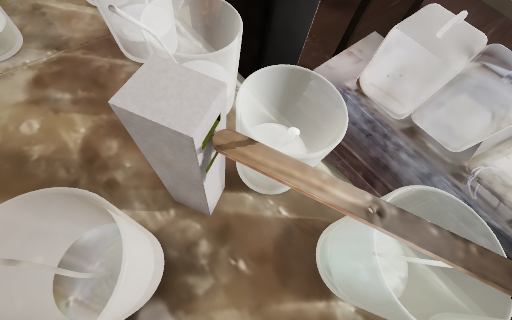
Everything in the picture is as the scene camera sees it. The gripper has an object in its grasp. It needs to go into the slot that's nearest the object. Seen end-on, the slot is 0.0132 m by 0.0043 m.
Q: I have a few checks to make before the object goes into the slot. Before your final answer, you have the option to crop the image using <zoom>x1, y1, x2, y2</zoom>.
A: <zoom>180, 70, 330, 220</zoom>
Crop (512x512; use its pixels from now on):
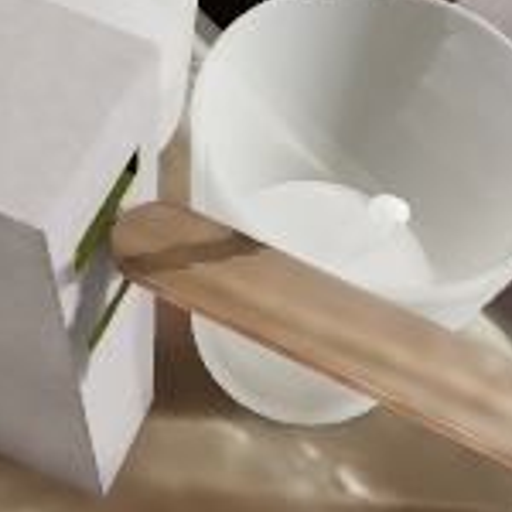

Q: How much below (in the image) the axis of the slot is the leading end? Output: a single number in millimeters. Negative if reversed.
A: 1

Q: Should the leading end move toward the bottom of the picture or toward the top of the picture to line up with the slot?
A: up

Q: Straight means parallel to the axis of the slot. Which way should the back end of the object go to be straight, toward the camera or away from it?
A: Away from the camera, by 5°.

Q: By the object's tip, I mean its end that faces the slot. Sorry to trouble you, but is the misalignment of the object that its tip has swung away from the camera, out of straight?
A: Yes

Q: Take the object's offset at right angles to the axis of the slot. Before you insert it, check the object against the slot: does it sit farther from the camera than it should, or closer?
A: Farther

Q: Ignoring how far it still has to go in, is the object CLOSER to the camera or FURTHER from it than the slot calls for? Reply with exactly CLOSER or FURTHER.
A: FURTHER

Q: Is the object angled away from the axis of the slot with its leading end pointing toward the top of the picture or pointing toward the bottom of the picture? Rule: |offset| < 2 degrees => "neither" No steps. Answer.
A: up

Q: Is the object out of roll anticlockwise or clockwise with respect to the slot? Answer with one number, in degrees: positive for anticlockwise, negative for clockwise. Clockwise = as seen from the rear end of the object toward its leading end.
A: -8

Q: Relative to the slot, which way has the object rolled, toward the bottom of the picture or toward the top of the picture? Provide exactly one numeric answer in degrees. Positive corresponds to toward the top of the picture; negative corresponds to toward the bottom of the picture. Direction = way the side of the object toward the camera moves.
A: 8

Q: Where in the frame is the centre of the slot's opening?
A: (108, 207)

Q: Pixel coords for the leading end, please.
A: (116, 222)

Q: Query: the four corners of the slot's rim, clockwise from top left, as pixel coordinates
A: (136, 148), (137, 172), (80, 268), (76, 247)

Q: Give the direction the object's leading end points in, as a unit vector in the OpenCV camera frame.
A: [-0.89, -0.43, 0.14]

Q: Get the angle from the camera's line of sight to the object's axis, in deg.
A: 70 degrees

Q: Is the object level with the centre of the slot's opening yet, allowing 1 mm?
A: yes

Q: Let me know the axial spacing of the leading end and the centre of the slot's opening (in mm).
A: 1 mm

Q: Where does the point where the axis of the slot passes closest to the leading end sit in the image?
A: (114, 210)

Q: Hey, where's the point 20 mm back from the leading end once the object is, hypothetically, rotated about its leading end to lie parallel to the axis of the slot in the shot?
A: (291, 295)

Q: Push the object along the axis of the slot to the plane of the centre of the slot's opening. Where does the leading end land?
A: (110, 220)
